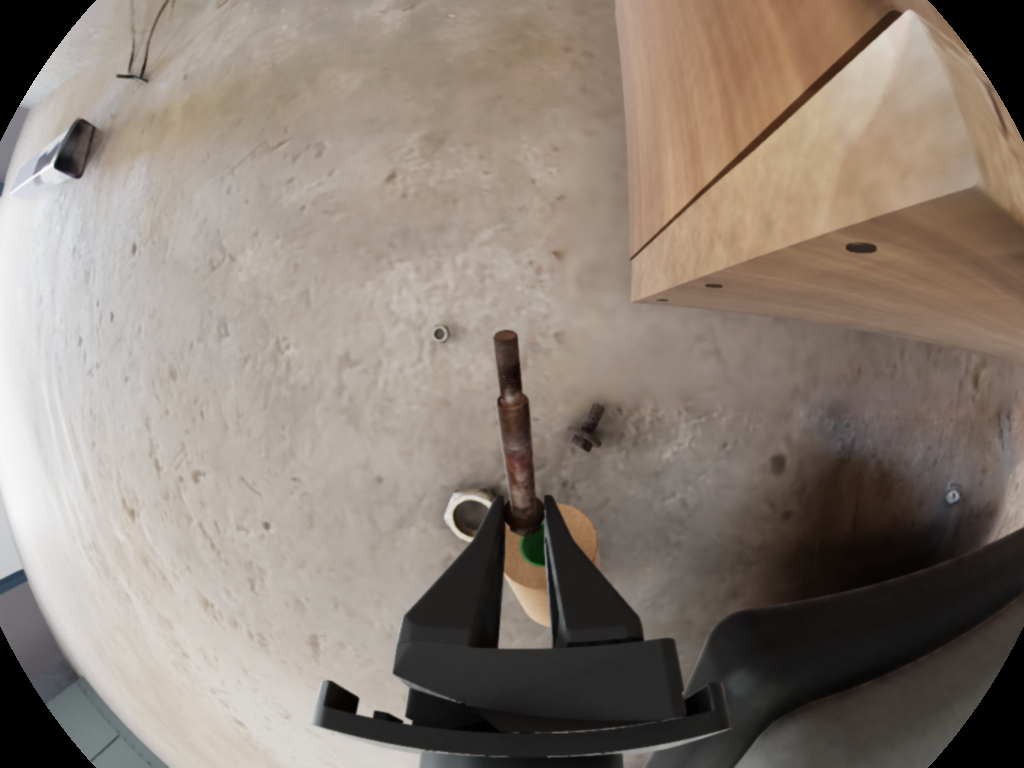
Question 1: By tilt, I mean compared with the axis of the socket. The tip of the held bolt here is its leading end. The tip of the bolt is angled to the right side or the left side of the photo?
It is angled to the left side.

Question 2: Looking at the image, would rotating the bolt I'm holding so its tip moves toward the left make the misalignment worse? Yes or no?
Yes

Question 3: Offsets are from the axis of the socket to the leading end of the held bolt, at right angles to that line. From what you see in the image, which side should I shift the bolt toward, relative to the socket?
The right
